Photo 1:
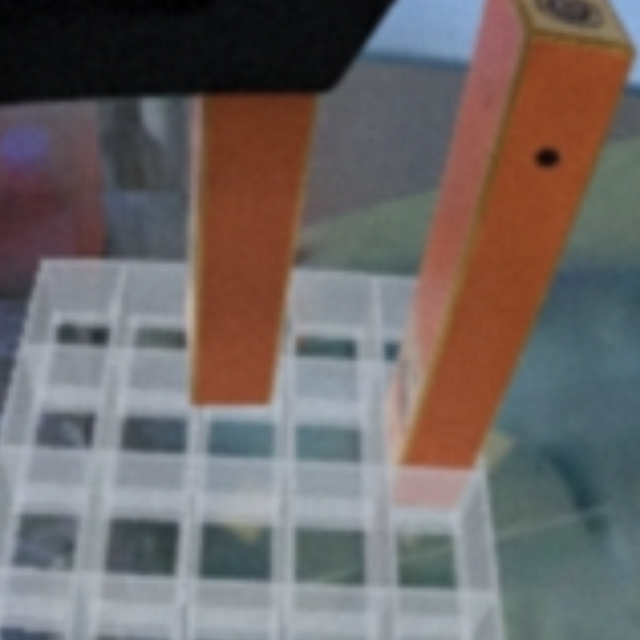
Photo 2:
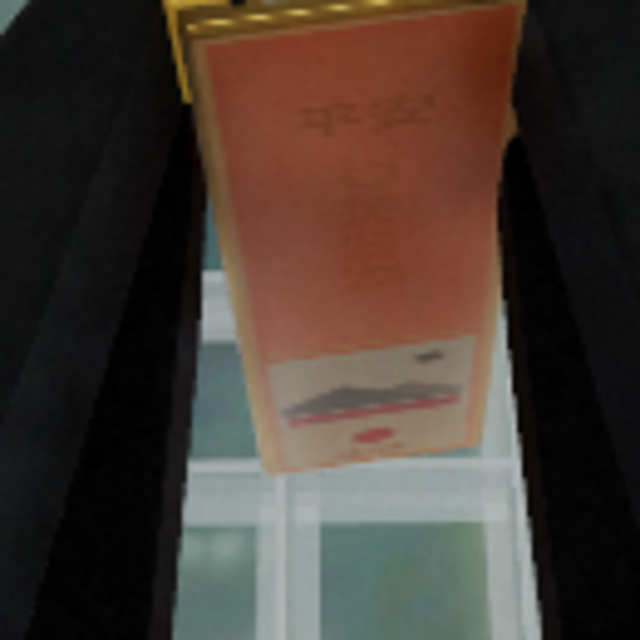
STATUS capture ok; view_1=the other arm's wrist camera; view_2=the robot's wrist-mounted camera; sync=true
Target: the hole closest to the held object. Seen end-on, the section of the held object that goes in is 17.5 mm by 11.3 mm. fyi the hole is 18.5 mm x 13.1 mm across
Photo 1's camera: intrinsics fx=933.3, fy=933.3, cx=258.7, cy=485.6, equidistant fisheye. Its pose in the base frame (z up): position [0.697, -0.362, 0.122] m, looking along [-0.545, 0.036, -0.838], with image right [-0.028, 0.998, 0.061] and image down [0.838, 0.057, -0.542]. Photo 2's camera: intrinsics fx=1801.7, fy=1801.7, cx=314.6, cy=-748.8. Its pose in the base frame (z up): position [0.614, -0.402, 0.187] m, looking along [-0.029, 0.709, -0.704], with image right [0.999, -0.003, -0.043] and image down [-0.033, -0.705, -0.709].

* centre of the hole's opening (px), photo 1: (243, 405)
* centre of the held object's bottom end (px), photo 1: (227, 359)
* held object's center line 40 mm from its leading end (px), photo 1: (247, 129)
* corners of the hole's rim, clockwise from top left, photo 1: (203, 354), (289, 359), (287, 459), (194, 454)
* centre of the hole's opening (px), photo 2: (396, 365)
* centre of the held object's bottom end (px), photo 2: (364, 381)
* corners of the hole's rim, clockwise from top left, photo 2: (286, 280), (501, 277), (513, 456), (285, 459)
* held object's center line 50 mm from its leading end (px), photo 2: (355, 142)
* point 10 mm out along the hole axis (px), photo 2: (395, 331)
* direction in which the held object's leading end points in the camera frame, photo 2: [0.03, 0.72, 0.69]
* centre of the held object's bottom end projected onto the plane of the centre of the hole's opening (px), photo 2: (367, 404)
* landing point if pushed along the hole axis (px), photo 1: (225, 390)

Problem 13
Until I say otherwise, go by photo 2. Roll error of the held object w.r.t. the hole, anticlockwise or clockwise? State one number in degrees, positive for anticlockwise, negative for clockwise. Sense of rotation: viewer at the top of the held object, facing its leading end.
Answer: +7

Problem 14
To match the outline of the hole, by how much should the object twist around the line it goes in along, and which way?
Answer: Clockwise, 7°.

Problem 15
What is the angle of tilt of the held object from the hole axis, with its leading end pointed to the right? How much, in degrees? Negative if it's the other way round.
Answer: -1

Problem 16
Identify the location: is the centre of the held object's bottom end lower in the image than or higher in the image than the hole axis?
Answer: lower

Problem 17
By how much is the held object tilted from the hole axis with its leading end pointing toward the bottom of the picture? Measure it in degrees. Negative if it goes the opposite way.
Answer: +1

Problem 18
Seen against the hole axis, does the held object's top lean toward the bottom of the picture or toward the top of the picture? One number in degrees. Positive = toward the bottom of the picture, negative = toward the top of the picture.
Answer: -1

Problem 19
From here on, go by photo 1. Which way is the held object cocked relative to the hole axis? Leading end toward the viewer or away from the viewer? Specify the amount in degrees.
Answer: away, 1°
